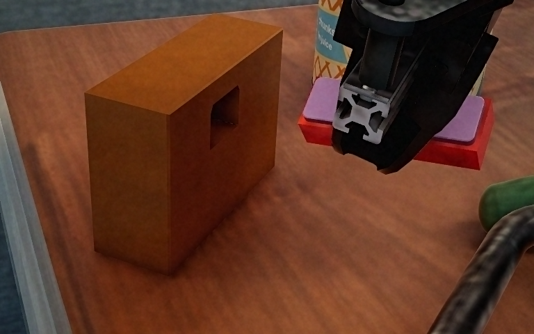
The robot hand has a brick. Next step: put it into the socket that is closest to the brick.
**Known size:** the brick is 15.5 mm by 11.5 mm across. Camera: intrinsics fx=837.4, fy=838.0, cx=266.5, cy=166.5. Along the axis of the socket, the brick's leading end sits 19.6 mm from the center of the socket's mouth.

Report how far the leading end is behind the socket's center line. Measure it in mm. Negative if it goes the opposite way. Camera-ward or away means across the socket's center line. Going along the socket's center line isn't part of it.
10.1

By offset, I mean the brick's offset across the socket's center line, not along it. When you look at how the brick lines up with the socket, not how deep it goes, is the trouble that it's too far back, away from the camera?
Yes

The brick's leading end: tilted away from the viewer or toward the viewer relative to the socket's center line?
Away

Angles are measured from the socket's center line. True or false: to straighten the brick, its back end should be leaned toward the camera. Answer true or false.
false

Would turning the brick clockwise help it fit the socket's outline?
Yes.

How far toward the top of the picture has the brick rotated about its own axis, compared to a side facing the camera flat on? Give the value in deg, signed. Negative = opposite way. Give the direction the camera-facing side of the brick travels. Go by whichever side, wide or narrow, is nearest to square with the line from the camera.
32
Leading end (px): (310, 107)
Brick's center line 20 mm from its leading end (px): (380, 117)
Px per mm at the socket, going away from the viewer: 1.5
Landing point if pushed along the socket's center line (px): (246, 91)
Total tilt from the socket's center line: 7°
